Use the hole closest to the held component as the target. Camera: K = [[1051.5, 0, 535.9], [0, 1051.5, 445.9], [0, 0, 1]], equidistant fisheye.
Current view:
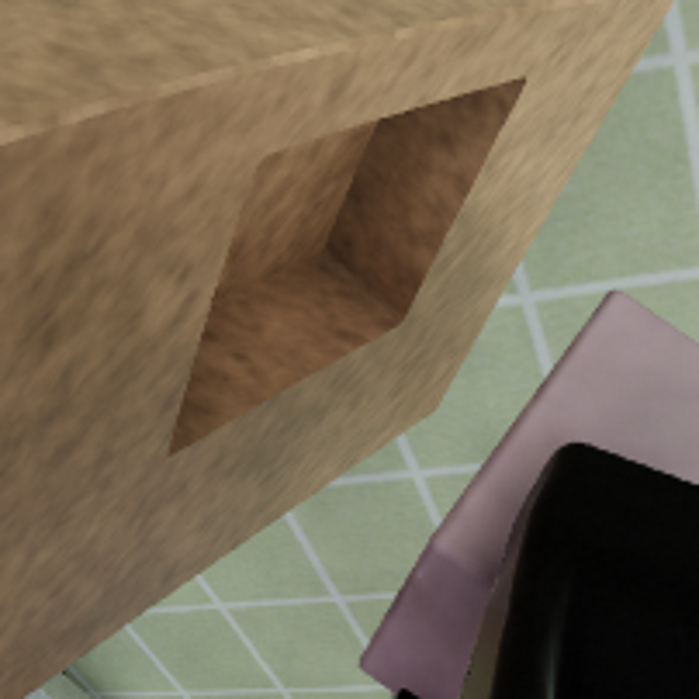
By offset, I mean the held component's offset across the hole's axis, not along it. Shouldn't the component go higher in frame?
Yes
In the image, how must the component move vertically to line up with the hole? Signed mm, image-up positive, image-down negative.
+8 mm
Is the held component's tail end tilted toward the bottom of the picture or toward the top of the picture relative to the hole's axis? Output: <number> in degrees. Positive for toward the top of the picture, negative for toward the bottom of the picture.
7.6
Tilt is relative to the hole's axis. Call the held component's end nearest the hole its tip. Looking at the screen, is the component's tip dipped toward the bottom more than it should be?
Yes
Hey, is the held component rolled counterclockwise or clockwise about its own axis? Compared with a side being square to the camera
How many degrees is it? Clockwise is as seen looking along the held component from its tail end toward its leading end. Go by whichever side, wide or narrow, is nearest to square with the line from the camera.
Clockwise, 32.3 degrees
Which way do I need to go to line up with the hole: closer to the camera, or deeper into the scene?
Closer to the camera.
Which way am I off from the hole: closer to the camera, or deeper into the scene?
Deeper into the scene.
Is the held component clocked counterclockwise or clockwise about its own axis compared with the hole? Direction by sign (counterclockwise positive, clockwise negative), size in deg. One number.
13.0
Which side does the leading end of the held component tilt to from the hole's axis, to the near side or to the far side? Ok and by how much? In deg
Near side, 7.8 degrees
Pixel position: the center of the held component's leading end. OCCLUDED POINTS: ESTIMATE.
(478, 482)
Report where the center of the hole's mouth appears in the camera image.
(347, 259)
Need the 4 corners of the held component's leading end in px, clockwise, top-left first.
(615, 280), (509, 446), (352, 668), (427, 539)
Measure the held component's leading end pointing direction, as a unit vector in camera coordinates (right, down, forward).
[-0.82, -0.57, 0.00]
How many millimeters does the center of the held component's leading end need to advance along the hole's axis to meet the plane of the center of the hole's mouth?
25 mm
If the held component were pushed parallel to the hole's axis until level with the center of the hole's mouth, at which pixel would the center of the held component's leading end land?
(310, 328)
